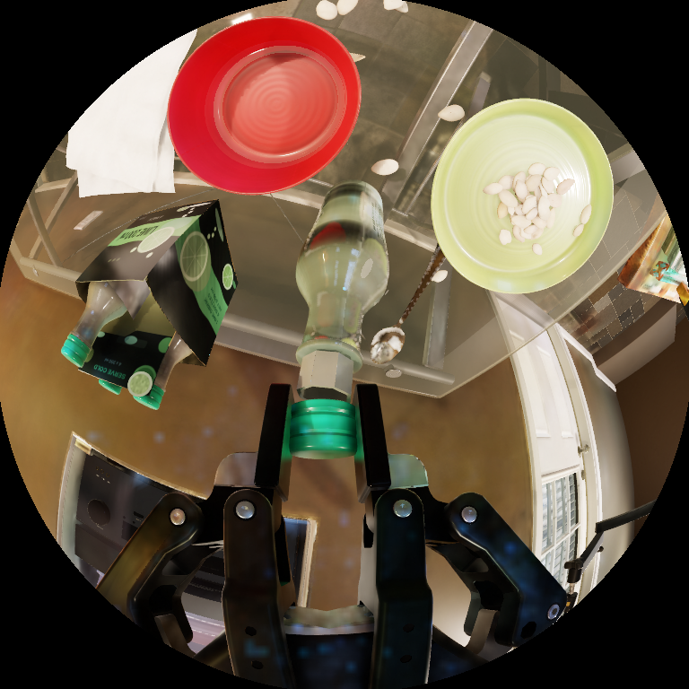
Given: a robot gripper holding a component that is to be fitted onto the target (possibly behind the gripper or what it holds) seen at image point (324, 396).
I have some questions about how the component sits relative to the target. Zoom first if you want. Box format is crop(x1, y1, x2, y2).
crop(260, 360, 370, 470)
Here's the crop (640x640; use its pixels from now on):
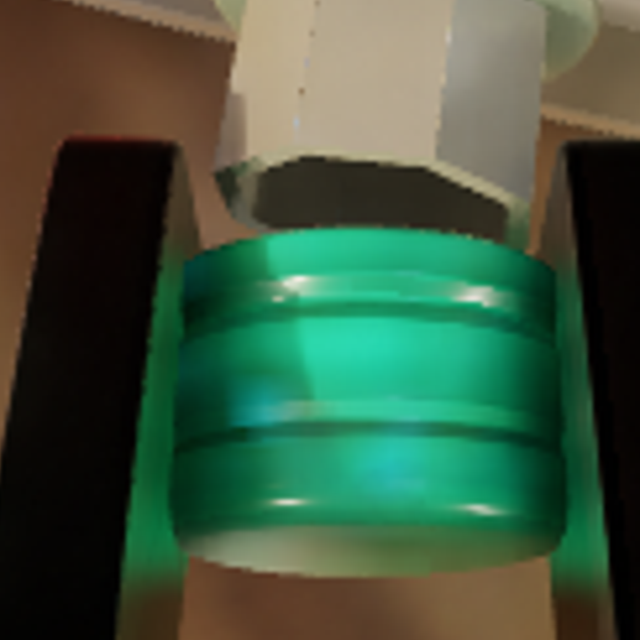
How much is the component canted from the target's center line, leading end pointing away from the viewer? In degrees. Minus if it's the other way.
1
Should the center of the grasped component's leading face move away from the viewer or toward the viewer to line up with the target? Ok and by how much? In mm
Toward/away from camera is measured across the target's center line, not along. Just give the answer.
5.3 mm toward
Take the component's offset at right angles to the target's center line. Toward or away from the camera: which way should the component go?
Toward the camera
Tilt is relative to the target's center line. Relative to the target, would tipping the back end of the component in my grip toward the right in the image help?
No
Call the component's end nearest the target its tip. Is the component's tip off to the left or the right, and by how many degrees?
The left, 7°
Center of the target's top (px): (374, 213)
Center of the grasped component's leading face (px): (365, 296)
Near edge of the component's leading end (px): (375, 223)
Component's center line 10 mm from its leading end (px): (366, 448)
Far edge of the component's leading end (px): (358, 353)
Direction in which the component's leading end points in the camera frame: [-0.04, -0.82, 0.57]
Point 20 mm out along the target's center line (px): (331, 533)
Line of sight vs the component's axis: 71°
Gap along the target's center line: 3.7 mm
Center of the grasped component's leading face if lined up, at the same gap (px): (366, 270)
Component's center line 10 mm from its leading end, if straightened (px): (345, 447)
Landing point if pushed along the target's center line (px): (373, 242)
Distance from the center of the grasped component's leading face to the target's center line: 5.3 mm
